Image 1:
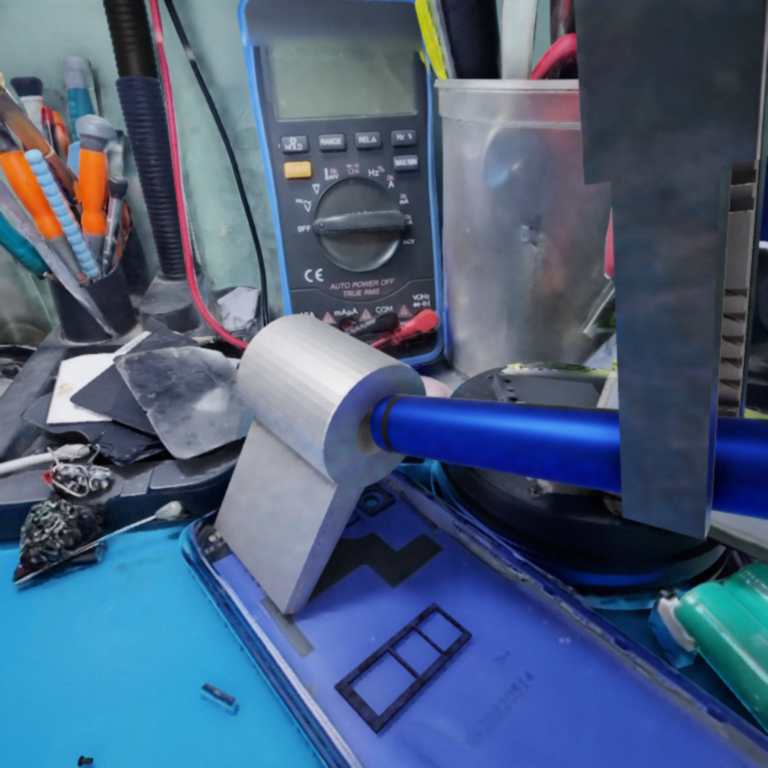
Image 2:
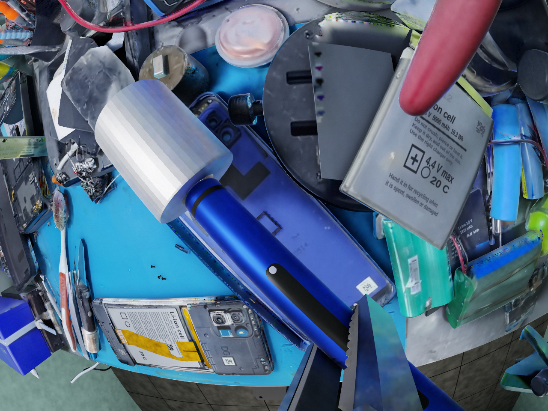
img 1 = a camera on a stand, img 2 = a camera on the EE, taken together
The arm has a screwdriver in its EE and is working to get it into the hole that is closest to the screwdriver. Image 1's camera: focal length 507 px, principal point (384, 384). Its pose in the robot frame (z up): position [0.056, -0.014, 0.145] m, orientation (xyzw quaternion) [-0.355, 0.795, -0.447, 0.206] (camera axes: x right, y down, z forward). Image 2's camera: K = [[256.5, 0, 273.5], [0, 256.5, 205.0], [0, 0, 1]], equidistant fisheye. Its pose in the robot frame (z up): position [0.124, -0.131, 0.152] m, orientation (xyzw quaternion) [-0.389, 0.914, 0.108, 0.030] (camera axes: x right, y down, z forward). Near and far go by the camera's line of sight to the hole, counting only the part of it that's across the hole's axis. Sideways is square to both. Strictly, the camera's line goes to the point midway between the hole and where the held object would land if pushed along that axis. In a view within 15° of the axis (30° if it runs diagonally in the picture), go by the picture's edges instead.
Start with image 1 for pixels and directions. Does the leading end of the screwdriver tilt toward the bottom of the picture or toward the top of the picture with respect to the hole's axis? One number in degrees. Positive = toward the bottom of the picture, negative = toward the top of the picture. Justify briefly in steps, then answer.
Leading end at (386, 422)
50 mm back along its center line: (553, 442)
If it were straight, that would be at (538, 519)
The difference has a component of 71.1 px toward the top of the picture
At about 4.57 px/mm, that's 71.1 / 4.57 = 15.6 mm
Its rear end leans asin(15.6 / 50) = 18° that way, so its leading end points toward the bottom of the picture
=> 18

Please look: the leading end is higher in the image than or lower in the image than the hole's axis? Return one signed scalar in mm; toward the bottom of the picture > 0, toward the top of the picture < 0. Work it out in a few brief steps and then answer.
Leading end at (386, 422), hole at (379, 428)
Gap along the axis ≈ 2.2 mm
Pushed straight in, it lands at (381, 419)
Its miss has a component of 9.4 px toward the top of the picture
Scale that way ≈ 3.48 px/mm
Offset = 9.4 / 3.48 = 2.7 mm
=> -2.7

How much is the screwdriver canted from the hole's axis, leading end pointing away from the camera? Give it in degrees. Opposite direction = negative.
9

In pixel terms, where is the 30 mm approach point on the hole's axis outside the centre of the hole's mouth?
(457, 480)

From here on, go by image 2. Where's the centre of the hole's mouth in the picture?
(197, 189)

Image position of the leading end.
(200, 192)

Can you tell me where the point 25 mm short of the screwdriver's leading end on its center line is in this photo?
(242, 237)

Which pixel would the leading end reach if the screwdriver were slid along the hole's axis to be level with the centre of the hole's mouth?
(196, 188)

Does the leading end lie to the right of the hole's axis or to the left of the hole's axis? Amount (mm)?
0.0 mm

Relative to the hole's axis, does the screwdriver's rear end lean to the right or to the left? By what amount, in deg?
0°
